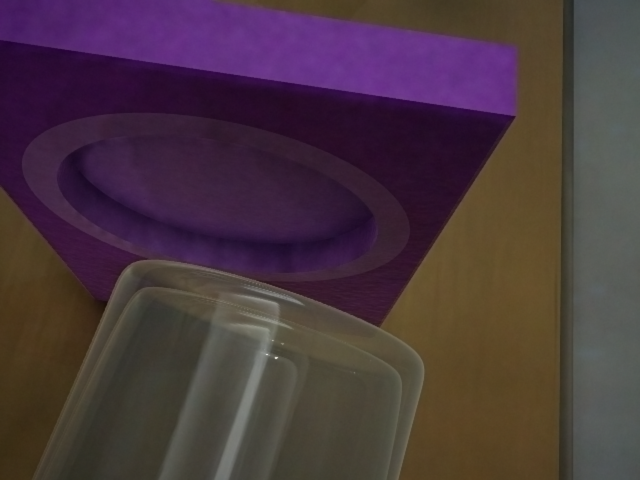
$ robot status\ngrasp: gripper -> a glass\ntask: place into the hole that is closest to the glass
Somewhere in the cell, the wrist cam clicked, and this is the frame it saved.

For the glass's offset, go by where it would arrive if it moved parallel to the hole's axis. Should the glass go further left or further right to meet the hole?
left
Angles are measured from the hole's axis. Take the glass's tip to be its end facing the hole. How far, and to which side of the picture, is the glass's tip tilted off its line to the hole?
10° to the right
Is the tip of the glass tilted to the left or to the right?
The tip is tilted to the right.
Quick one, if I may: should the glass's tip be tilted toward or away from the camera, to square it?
Away
